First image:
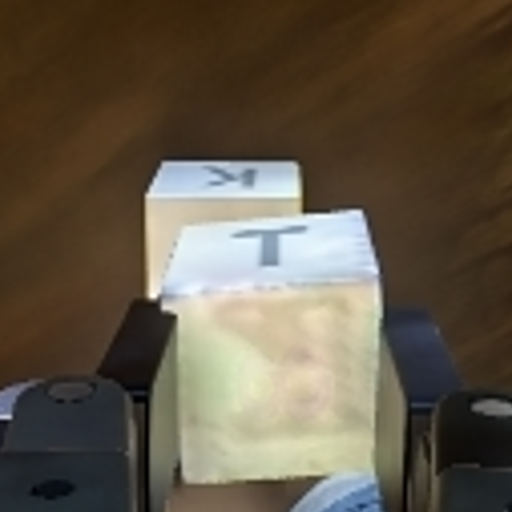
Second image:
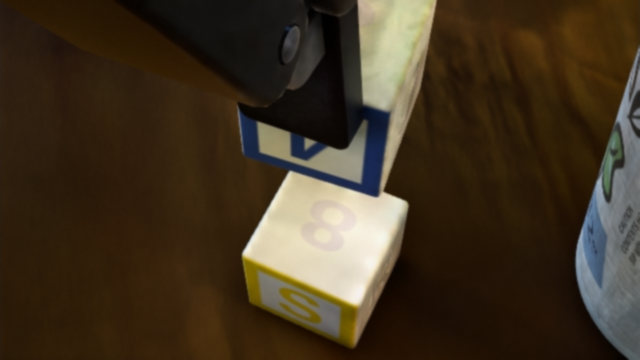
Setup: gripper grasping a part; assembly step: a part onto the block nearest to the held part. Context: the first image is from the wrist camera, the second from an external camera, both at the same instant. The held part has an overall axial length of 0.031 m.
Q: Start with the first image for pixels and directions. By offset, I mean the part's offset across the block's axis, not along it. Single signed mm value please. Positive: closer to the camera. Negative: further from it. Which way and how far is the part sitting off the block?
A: 5

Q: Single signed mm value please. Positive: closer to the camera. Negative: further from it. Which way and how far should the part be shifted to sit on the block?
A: -5

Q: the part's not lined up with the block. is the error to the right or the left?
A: to the right

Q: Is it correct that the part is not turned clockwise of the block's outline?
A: Yes
